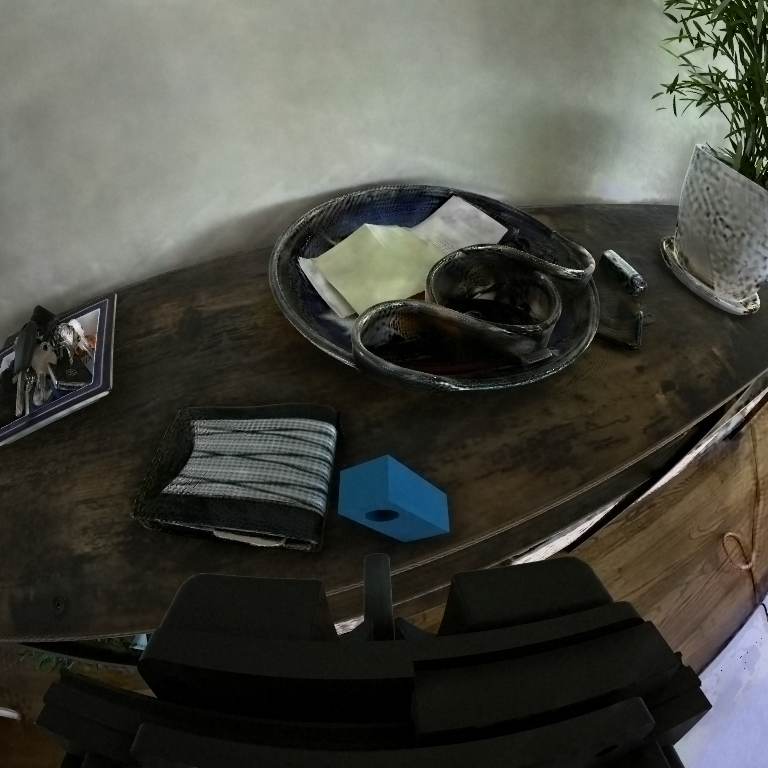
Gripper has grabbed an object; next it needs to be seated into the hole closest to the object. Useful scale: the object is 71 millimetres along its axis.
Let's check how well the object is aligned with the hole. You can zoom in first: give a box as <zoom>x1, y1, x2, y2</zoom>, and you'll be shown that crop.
<zoom>240, 460, 430, 650</zoom>
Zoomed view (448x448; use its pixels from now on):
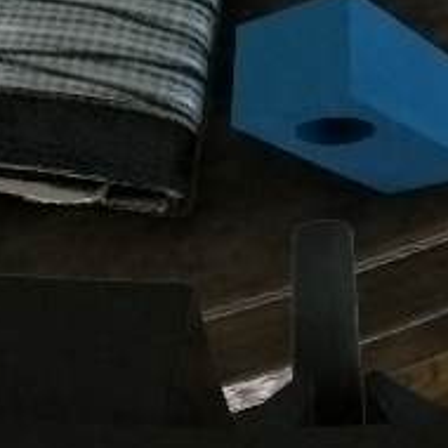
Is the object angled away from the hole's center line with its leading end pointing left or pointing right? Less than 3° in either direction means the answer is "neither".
neither
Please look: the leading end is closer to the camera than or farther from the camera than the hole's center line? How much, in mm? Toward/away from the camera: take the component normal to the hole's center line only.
farther, 0.6 mm
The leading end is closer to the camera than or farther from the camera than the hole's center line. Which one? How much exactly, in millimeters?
farther, 0.6 mm
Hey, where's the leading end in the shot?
[321, 225]
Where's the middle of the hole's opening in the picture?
[334, 131]
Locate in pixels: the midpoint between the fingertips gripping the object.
[336, 391]
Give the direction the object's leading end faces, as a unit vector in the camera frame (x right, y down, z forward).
[-0.04, -0.71, 0.70]
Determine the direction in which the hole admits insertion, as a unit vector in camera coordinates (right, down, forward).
[-0.01, -0.77, 0.64]
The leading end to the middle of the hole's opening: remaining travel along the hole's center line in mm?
18.8 mm
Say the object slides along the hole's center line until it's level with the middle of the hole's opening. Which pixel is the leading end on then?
[322, 132]
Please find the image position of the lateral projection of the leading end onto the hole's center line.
[334, 225]
